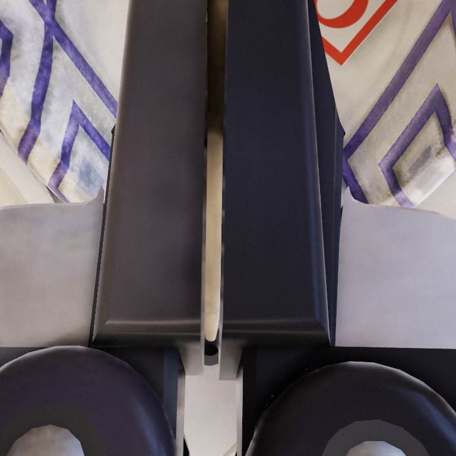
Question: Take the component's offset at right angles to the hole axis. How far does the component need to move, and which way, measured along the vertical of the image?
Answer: 2 mm toward the bottom
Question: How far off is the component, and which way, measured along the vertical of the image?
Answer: 2 mm toward the top
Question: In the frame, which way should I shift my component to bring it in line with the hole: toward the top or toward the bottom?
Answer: bottom
